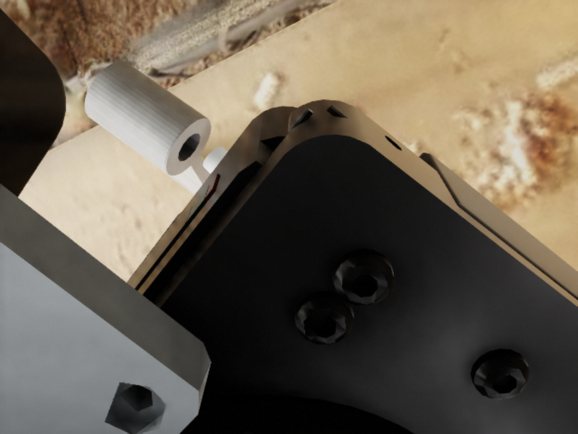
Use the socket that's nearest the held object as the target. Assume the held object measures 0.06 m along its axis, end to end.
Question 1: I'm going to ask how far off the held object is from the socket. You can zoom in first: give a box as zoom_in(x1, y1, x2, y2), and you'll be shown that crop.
zoom_in(150, 110, 250, 210)
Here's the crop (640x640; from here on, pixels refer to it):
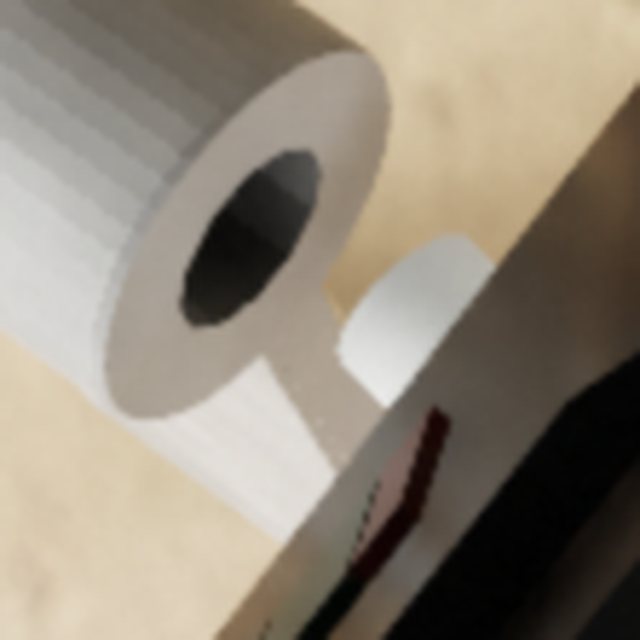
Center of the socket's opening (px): (251, 238)
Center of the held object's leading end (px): (405, 300)
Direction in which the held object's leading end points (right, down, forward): [-0.69, -0.69, 0.21]
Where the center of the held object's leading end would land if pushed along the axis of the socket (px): (308, 231)
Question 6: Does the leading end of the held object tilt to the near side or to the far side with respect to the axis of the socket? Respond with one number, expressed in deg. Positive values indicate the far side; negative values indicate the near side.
1
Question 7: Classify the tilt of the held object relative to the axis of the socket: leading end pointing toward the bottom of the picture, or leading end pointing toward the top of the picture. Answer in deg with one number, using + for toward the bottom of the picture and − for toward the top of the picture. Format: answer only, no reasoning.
-10
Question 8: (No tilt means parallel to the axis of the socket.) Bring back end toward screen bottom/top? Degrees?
Toward screen top, 10°
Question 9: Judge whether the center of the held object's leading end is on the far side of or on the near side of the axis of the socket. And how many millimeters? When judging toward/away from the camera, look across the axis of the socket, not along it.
Far side, 4.7 mm
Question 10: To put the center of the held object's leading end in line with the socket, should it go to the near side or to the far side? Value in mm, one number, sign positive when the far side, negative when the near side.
-4.7
